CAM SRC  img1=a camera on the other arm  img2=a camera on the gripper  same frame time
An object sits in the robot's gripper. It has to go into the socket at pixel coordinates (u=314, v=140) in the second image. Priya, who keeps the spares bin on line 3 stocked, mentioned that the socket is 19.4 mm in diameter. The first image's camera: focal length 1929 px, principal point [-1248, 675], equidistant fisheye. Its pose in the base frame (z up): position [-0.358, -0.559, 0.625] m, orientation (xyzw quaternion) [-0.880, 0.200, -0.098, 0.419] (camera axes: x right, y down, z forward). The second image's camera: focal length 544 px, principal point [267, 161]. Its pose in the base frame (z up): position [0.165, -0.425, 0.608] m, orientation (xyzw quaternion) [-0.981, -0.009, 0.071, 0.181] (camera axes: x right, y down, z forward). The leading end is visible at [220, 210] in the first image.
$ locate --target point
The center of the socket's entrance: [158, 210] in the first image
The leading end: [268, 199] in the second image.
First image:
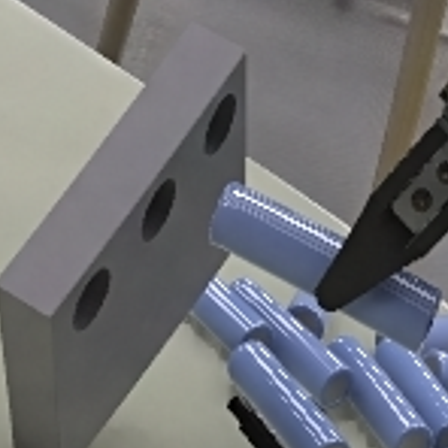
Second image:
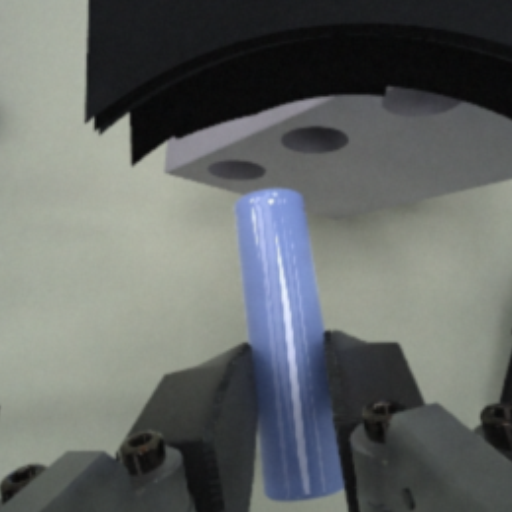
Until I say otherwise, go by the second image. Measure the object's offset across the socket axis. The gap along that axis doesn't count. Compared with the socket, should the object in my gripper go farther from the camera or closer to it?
It should go farther from the camera.

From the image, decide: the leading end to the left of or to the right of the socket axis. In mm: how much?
left, 12 mm

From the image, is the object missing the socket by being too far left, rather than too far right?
Yes

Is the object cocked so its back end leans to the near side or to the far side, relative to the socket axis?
near side

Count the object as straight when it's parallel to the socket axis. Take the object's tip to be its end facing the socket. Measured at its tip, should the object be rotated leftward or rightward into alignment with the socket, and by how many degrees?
Rightward, 9°
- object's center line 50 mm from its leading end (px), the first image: [382, 296]
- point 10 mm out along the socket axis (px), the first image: [187, 227]
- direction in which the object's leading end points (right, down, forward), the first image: [-0.58, -0.50, 0.64]
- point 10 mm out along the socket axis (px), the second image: [314, 173]
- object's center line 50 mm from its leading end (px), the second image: [296, 414]
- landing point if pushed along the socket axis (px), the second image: [270, 124]
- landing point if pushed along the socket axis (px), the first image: [156, 173]

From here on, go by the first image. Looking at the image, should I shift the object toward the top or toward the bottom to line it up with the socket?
Shift it toward the bottom of the image.

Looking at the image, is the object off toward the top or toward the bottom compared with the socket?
It's off toward the top of the image.
